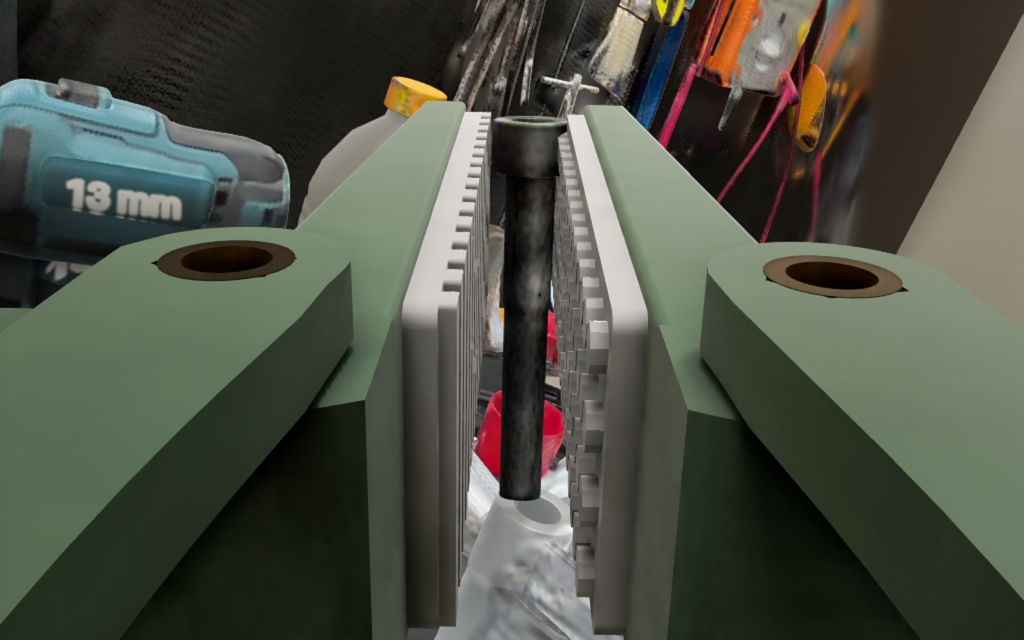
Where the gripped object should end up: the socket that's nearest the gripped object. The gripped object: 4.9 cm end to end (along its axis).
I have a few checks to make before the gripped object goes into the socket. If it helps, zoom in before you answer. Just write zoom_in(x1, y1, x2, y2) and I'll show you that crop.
zoom_in(390, 280, 740, 630)
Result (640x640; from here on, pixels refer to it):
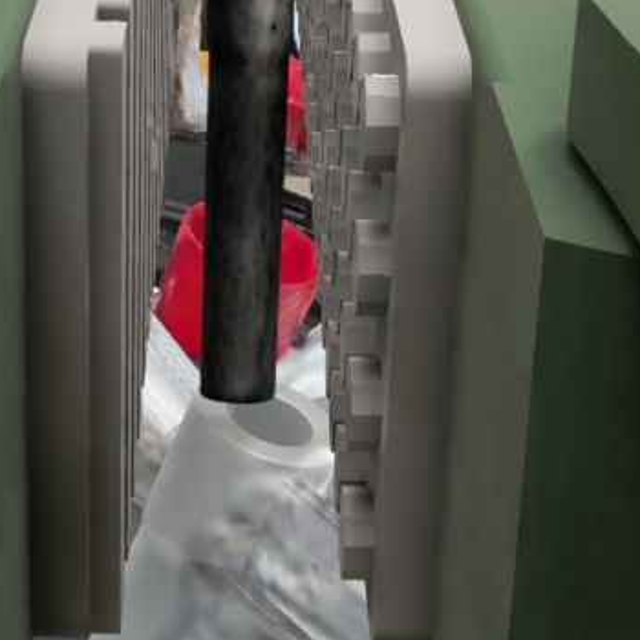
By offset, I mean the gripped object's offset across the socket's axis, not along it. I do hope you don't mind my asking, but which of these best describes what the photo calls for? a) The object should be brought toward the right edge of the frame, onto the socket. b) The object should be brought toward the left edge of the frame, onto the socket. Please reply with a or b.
a
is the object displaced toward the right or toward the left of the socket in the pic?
toward the left
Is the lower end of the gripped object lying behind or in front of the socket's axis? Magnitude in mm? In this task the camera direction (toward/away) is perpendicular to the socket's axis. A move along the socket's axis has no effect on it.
3.5 mm in front
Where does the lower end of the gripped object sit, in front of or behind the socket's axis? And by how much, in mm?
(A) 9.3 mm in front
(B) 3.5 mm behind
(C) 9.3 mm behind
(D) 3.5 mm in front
D
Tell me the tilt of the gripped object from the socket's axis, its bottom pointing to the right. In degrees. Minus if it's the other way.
+18
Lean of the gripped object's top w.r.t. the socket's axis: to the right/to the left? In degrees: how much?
18 degrees left
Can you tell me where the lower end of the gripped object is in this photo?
x=237, y=397
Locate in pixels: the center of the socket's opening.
x=270, y=417
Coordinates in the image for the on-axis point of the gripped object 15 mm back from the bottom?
x=243, y=206
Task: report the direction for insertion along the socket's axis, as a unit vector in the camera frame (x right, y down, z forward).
[-0.34, 0.87, 0.35]
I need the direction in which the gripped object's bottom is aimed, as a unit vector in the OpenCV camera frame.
[-0.03, 0.94, 0.35]
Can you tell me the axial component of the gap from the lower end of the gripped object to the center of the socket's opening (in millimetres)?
2.3
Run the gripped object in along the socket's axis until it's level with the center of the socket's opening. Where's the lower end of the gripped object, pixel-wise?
x=226, y=423
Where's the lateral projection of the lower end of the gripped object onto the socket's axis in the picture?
x=281, y=392
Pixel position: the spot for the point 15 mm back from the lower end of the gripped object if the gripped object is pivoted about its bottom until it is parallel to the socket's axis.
x=312, y=220
